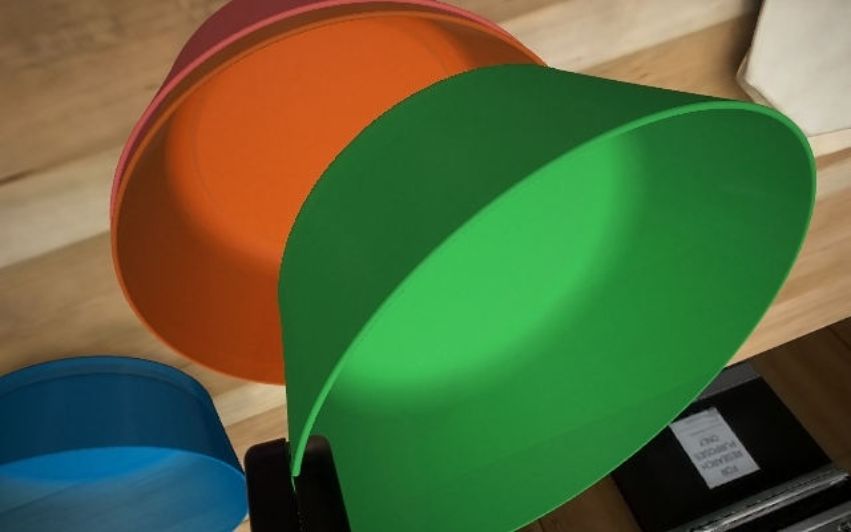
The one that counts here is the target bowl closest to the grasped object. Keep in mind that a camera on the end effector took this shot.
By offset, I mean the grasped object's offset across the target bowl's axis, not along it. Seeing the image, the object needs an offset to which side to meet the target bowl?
The left

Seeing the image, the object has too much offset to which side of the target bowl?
The right

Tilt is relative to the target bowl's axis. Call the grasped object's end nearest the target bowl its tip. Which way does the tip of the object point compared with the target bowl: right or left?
Left

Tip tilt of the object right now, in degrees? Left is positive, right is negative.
+10°
